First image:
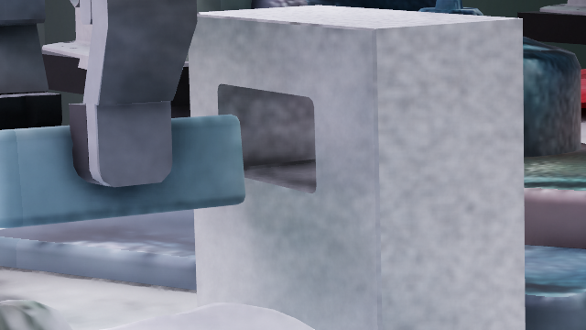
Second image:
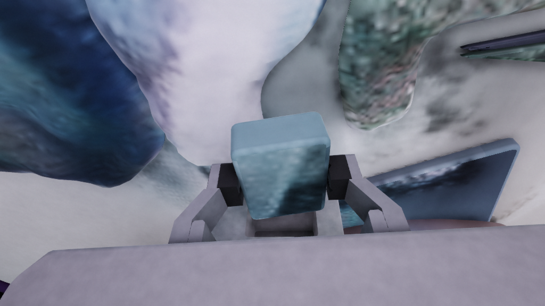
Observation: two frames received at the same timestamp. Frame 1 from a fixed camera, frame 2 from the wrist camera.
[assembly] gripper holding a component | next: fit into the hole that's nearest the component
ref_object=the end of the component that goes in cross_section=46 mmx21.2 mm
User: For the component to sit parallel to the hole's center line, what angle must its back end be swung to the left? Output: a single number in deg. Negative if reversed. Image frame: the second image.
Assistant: -1
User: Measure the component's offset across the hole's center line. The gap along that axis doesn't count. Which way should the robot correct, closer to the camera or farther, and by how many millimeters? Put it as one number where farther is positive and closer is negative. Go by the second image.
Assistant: -5 mm
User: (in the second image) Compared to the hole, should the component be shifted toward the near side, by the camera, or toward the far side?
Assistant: Toward the near side, 5 mm.
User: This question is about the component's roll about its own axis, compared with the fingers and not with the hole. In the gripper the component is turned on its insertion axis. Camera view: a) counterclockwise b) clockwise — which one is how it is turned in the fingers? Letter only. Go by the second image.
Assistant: a
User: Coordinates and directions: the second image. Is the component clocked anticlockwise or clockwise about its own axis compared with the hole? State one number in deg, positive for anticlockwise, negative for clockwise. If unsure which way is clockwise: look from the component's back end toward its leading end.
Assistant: 8
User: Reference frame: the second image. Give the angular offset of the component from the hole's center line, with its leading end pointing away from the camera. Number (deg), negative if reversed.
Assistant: 1
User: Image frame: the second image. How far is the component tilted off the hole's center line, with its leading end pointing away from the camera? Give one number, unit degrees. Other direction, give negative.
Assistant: 1
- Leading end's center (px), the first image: (202, 160)
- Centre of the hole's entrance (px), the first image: (264, 136)
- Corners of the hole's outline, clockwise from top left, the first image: (217, 83), (314, 97), (316, 194), (220, 171)
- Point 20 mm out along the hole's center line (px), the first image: (192, 144)
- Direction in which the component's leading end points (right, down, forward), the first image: [0.85, -0.08, 0.53]
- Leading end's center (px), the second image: (285, 201)
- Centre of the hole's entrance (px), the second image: (281, 220)
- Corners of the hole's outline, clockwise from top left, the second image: (247, 206), (315, 205), (318, 236), (244, 237)
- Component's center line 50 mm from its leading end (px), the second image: (278, 148)
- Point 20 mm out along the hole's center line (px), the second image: (279, 204)
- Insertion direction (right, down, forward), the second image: [0.09, 0.69, 0.72]
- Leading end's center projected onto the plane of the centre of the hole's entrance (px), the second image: (287, 214)
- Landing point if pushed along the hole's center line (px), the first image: (257, 154)
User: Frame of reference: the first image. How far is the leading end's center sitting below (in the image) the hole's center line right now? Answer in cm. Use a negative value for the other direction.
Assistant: 0.4
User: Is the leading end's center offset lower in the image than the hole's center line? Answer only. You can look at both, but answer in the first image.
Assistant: Yes
